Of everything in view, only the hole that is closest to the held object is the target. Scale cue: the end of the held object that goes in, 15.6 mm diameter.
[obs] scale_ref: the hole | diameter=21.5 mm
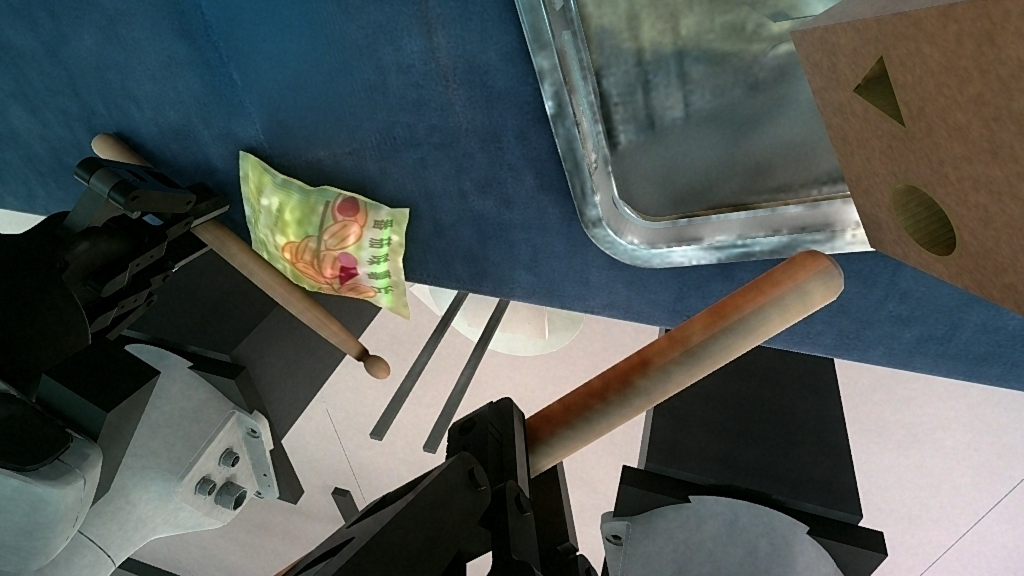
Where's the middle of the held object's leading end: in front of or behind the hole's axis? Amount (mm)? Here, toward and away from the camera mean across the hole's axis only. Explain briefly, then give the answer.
Leading end at (833, 265), hole at (922, 220)
Gap along the axis ≈ 23.6 mm
Pushed straight in, it lands at (918, 221)
Its miss has a component of 4.4 px away from the viewer
Scale that way ≈ 1.96 px/mm
Offset = 4.4 / 1.96 = 2.2 mm
Answer: Behind, 2.2 mm
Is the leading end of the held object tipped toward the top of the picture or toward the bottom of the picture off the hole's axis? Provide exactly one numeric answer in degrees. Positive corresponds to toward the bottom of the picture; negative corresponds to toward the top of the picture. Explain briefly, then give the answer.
Leading end at (833, 265)
50 mm back along its center line: (673, 361)
If it were straight, that would be at (666, 351)
The difference has a component of 12.2 px toward the bottom of the picture
At about 3.59 px/mm, that's 12.2 / 3.59 = 3.4 mm
Its rear end leans asin(3.4 / 50) = 4° that way, so its leading end points toward the top of the picture
Answer: -4
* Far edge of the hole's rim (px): (904, 229)
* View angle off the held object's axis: 72°
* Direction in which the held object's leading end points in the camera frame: [0.83, -0.54, -0.15]
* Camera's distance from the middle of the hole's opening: 17.9 cm
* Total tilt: 4°
